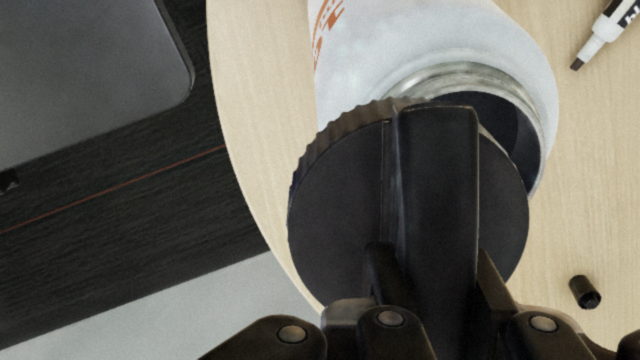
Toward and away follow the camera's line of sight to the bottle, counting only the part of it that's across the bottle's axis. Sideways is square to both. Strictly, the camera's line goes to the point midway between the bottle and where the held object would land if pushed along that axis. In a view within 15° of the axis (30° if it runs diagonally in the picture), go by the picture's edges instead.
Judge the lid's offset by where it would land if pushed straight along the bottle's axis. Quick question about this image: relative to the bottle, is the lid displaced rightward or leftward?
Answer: It's displaced leftward.
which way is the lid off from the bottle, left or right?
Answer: left
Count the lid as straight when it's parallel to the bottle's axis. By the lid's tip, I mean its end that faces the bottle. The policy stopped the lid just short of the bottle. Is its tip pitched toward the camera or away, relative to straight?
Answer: Its tip is pitched away from the camera.
